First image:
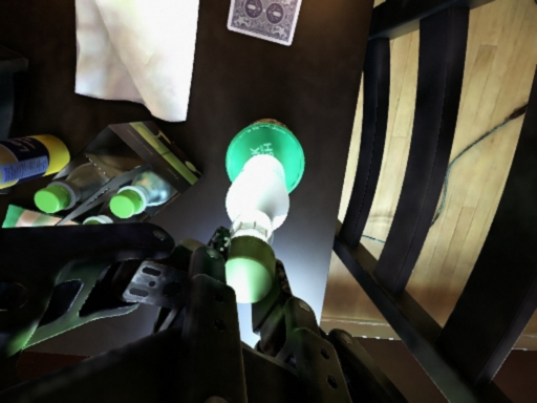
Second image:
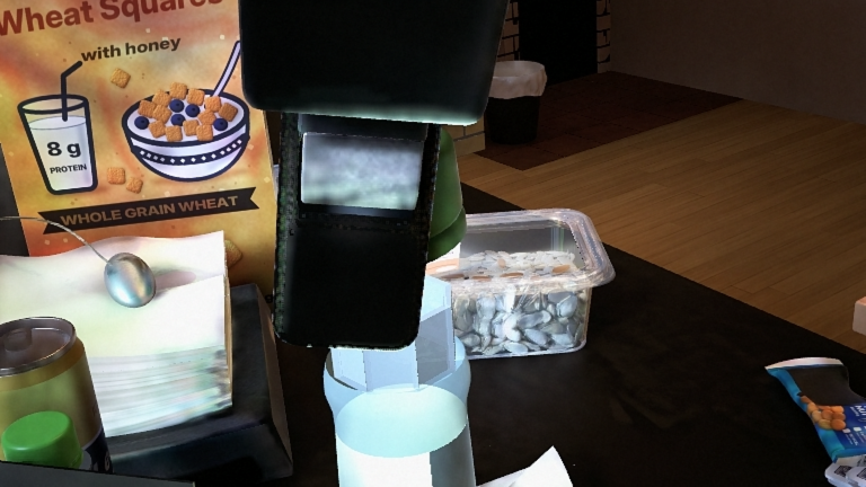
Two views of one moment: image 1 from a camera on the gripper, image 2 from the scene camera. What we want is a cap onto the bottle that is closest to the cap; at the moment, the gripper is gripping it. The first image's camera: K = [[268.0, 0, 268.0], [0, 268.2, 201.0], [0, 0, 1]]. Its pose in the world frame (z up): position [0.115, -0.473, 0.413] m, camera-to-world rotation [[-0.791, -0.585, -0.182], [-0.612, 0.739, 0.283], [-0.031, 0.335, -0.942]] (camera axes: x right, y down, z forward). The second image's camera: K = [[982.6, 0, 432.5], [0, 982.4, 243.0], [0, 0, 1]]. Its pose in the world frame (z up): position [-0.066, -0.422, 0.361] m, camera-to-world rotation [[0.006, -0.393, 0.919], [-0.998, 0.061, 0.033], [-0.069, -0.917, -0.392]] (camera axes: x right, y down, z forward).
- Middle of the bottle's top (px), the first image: (248, 247)
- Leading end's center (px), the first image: (247, 259)
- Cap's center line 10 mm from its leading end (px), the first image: (244, 272)
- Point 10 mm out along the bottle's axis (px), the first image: (246, 257)
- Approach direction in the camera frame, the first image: [0.03, -0.33, 0.94]
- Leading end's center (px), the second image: (384, 238)
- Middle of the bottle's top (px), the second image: (389, 298)
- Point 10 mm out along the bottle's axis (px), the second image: (384, 244)
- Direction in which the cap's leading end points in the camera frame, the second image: [0.15, 0.89, 0.42]
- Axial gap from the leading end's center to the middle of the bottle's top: 11.2 mm
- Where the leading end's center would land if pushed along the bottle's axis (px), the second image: (390, 299)
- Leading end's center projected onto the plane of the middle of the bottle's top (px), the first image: (249, 247)

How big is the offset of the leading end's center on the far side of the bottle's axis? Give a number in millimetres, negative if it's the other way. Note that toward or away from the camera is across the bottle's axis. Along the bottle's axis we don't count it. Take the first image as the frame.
0.1

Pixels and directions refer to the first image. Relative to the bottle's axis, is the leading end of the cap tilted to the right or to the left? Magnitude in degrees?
0°

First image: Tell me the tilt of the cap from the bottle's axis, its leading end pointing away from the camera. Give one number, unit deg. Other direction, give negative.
-5

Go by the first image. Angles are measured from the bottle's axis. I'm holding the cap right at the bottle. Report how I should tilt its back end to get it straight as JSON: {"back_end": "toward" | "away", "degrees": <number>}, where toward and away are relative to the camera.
{"back_end": "toward", "degrees": 5}

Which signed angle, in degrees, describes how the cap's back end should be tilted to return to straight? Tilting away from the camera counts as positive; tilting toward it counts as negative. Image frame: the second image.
+2°

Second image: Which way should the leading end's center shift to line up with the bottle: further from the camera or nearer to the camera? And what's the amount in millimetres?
0.5 mm further

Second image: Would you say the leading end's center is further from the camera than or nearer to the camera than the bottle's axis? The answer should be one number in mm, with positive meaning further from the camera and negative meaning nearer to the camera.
-0.5
